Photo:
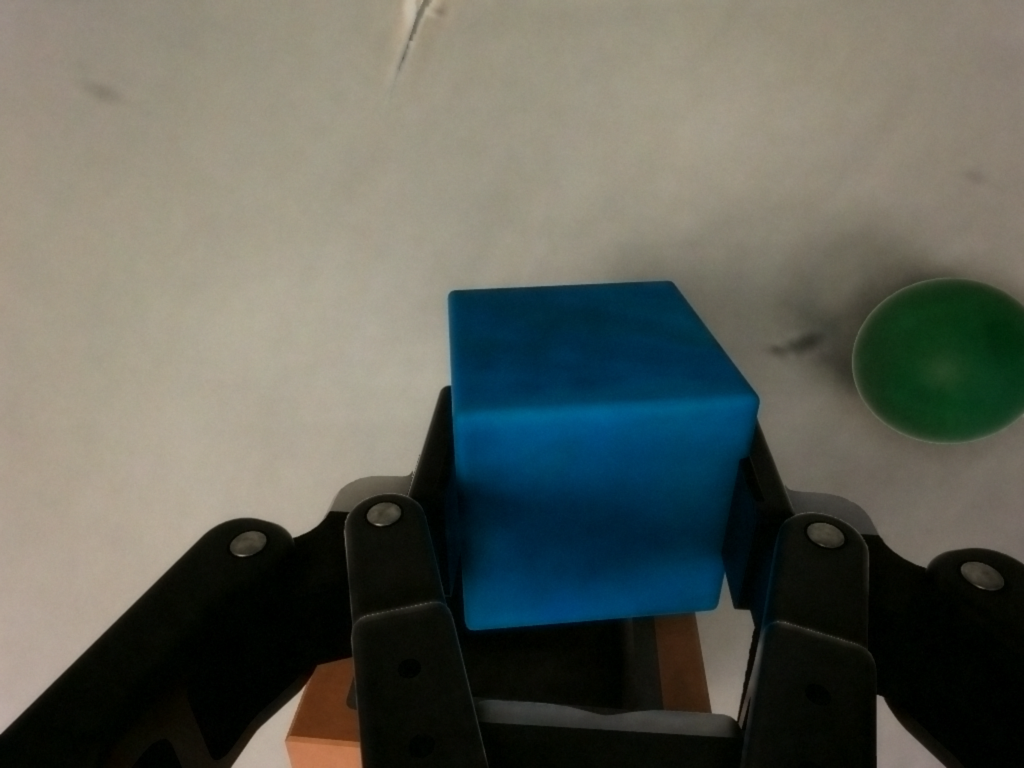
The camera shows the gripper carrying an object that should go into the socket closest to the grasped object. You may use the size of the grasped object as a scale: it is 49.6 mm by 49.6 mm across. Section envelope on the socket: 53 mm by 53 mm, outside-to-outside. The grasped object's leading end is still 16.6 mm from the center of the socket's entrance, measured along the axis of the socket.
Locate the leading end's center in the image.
[572, 534]
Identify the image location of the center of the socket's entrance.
[515, 596]
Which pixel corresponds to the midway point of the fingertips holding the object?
[590, 419]
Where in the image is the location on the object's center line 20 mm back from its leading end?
[576, 462]
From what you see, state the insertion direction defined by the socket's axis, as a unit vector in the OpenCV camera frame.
[-0.01, 0.85, 0.52]
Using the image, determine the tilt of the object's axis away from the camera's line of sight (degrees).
47°
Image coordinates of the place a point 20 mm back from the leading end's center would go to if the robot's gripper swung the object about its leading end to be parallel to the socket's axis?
[577, 463]
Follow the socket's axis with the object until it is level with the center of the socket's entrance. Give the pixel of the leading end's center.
[569, 586]
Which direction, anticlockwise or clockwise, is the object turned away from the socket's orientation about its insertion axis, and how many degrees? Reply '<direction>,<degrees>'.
anticlockwise,10
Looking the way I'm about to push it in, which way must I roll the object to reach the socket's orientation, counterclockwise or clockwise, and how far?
Clockwise, 10°.
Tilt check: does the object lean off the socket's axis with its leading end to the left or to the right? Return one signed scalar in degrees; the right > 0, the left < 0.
1
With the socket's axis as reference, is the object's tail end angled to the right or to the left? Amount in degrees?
left, 1°
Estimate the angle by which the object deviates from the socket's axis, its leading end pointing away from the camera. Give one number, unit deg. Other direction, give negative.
-1
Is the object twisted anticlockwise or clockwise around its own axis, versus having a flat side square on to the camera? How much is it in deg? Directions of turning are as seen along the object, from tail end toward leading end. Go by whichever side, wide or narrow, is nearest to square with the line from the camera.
anticlockwise, 12°
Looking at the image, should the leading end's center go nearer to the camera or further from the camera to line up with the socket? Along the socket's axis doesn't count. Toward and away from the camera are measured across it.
nearer
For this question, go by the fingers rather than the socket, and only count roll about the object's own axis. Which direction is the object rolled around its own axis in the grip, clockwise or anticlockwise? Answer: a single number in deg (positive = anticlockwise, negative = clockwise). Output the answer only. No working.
10
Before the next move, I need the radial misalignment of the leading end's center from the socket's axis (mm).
12.9 mm
